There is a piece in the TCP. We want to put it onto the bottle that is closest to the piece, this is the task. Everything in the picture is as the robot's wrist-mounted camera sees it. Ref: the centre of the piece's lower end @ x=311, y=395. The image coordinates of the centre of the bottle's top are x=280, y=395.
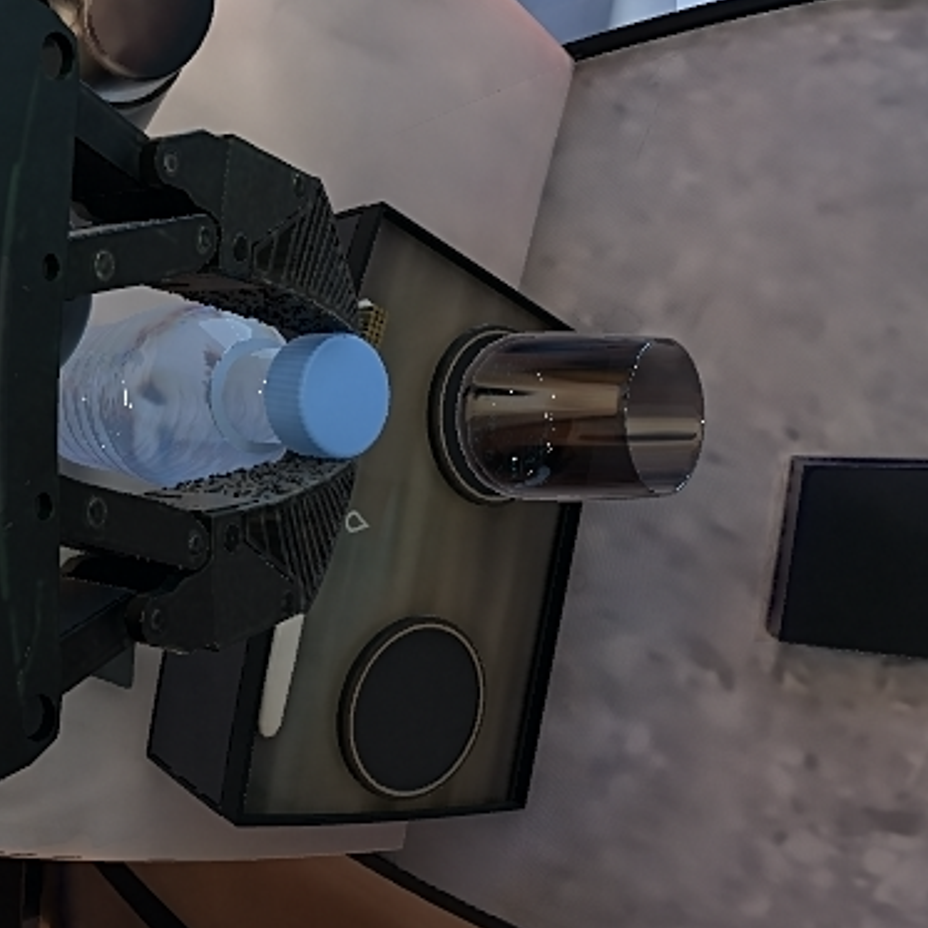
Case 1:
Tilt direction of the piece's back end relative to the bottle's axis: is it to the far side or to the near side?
Far side
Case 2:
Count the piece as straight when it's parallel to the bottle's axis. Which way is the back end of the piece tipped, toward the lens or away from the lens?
Away from the lens
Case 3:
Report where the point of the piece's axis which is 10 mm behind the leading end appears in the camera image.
x=337, y=395
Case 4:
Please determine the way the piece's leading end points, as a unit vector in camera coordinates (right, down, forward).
[-0.87, 0.00, 0.49]
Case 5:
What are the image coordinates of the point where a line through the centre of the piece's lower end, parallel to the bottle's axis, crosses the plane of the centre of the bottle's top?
x=279, y=395
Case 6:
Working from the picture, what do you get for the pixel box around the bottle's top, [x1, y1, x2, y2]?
[239, 347, 318, 443]
